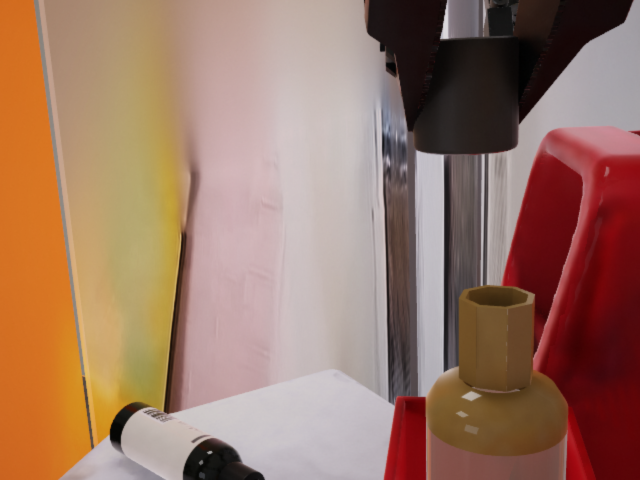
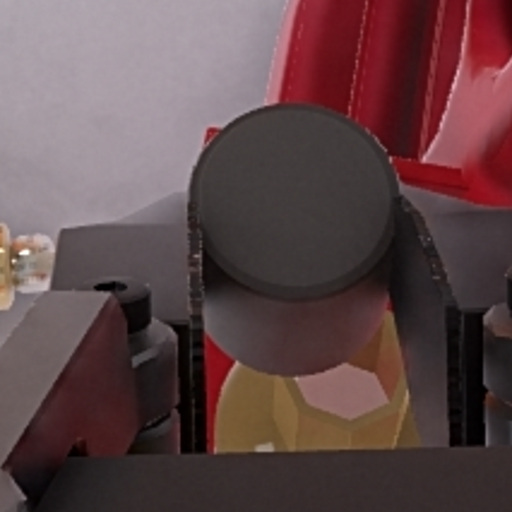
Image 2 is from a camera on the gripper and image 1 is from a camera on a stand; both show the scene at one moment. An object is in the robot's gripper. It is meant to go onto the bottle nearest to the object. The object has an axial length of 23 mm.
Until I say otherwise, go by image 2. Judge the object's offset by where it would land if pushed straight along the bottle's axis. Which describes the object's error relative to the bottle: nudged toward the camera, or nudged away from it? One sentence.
It's nudged toward the camera.

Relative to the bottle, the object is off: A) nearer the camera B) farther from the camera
A

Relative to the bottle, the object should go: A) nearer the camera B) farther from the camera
B

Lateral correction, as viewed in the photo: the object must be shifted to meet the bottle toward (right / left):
Right

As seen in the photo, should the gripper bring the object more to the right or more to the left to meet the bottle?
It should bring it more to the right.
